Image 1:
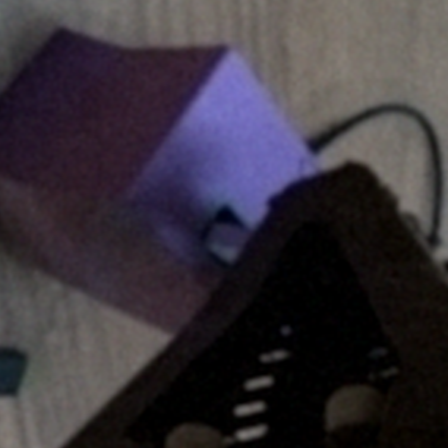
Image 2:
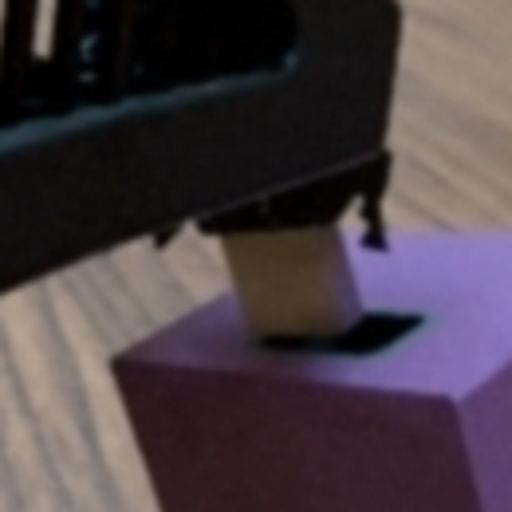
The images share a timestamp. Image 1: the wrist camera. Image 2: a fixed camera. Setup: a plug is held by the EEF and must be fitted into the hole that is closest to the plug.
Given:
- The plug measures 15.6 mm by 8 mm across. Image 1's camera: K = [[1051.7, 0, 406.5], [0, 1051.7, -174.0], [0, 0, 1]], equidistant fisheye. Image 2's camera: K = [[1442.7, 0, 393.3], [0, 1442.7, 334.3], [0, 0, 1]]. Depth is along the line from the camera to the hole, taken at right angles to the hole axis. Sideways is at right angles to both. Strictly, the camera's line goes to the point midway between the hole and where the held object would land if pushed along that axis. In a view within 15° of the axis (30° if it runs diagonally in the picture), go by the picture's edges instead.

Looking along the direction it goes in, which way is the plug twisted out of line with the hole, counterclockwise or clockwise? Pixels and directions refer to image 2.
It's twisted 10.9° counterclockwise out of line.

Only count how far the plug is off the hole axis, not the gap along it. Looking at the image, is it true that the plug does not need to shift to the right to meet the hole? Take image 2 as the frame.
No

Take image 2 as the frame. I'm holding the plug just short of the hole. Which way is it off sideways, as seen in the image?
Left.
